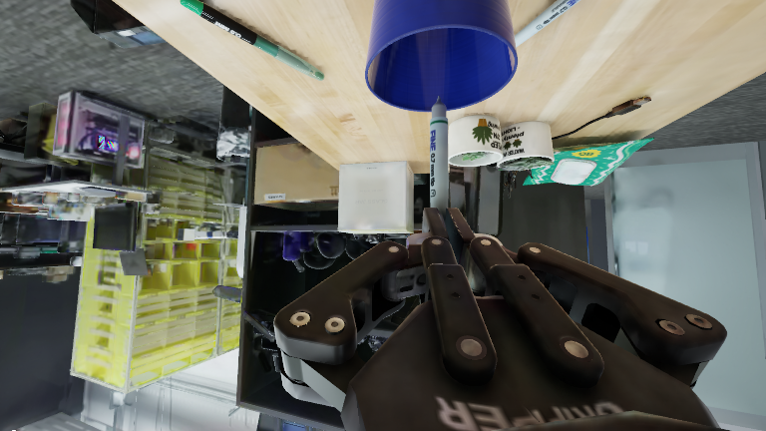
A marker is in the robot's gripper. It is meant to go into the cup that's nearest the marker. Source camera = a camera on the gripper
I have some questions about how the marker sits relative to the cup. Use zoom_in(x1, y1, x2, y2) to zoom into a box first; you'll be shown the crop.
zoom_in(320, 0, 640, 320)
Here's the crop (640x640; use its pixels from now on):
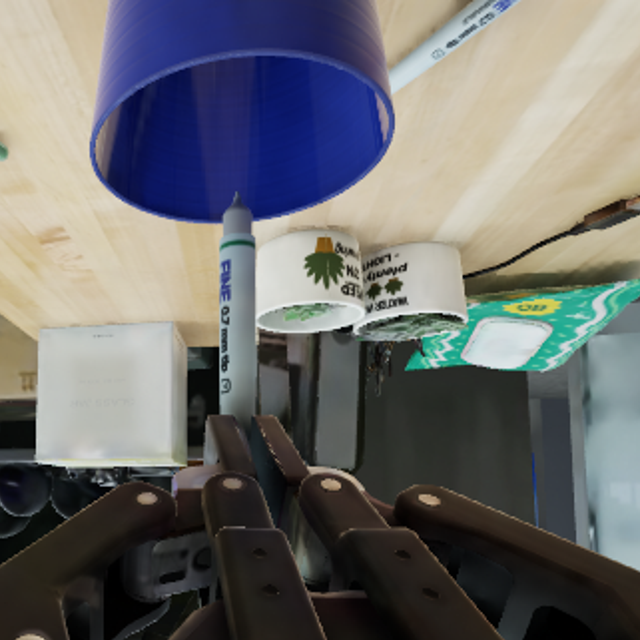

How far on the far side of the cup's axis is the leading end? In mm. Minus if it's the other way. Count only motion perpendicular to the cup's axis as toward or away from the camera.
+11.6

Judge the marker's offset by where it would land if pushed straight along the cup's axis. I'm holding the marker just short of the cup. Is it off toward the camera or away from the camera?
It's off away from the camera.
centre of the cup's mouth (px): [235, 159]
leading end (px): [237, 191]
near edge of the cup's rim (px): [234, 57]
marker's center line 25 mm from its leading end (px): [237, 273]
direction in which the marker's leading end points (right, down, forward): [0.02, -0.99, 0.10]
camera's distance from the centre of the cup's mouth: 18.5 cm
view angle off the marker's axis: 62 degrees
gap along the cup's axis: 3.6 mm
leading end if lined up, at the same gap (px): [235, 171]
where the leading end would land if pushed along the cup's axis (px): [237, 180]
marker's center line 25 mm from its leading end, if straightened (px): [238, 273]
